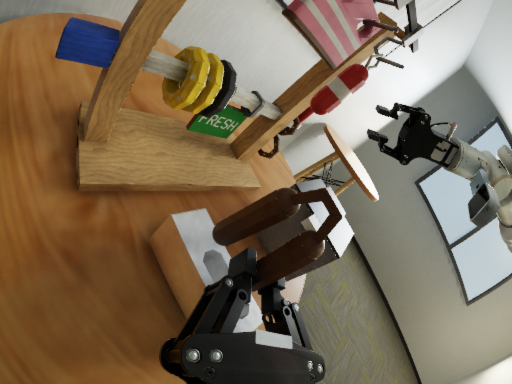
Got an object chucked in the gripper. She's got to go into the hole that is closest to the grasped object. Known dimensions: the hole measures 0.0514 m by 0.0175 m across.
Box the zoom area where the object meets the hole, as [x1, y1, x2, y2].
[110, 110, 360, 360]
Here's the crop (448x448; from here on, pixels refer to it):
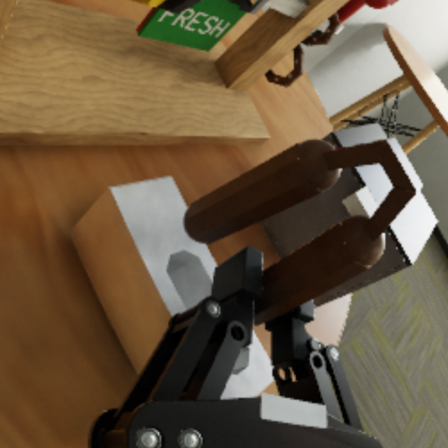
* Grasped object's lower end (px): [213, 270]
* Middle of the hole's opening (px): [209, 312]
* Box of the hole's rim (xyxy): [168, 249, 249, 375]
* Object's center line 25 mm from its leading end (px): [260, 246]
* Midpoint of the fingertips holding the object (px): [264, 276]
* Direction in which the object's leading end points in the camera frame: [-0.70, 0.51, 0.50]
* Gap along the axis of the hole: 6.8 mm
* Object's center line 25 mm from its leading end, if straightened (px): [258, 245]
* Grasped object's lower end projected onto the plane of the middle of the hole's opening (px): [202, 276]
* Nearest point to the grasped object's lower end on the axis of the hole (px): [220, 308]

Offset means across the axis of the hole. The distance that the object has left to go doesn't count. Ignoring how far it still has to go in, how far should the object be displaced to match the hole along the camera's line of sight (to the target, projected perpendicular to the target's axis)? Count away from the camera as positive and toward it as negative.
-5.4 mm

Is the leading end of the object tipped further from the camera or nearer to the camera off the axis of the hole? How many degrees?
2° nearer

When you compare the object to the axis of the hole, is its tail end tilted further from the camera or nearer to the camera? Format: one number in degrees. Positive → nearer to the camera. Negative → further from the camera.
-2

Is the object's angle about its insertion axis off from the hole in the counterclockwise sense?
Yes.

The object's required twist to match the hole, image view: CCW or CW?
CW

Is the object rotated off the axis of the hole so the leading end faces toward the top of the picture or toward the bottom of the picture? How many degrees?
1° up
